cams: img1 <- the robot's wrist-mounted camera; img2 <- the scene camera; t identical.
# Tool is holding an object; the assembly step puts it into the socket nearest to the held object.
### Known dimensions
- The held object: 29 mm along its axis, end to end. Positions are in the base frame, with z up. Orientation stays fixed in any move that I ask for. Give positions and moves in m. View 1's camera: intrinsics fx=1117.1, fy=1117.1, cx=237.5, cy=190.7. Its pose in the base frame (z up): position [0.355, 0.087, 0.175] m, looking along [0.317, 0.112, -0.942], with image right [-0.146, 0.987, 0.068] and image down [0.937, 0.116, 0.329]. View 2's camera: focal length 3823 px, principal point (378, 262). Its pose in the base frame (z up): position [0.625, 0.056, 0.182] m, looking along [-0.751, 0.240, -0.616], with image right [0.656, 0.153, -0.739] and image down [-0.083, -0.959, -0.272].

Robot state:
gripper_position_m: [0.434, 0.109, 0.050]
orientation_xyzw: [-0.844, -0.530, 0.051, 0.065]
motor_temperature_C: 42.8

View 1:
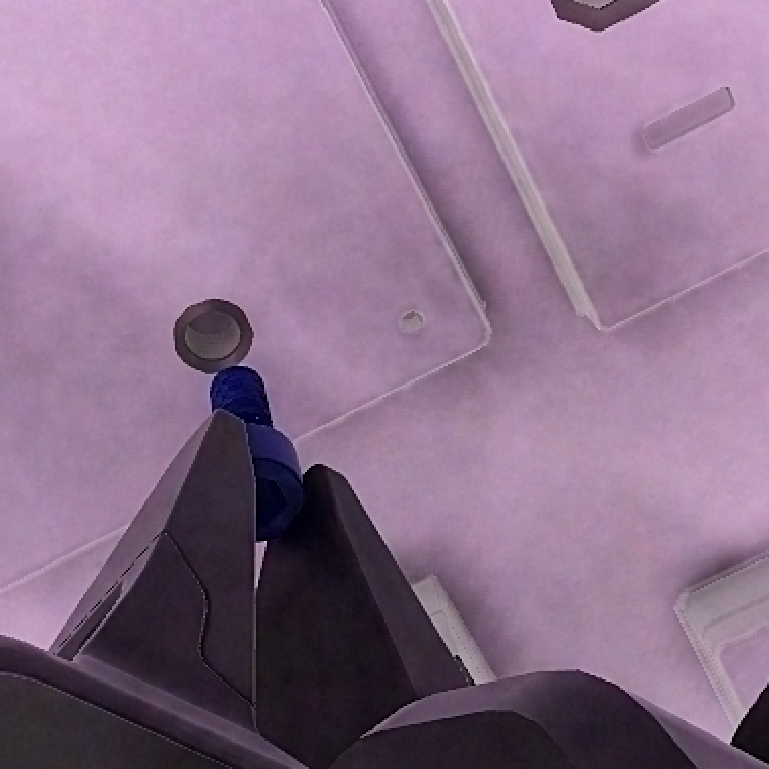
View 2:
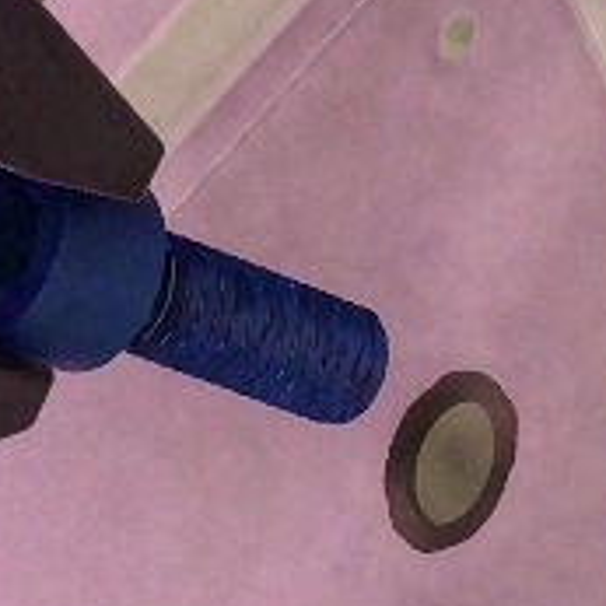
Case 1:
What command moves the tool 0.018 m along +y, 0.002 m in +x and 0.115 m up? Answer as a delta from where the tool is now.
[0.002, 0.018, 0.115]
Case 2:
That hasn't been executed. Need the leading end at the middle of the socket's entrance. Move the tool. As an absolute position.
[0.432, 0.106, 0.038]
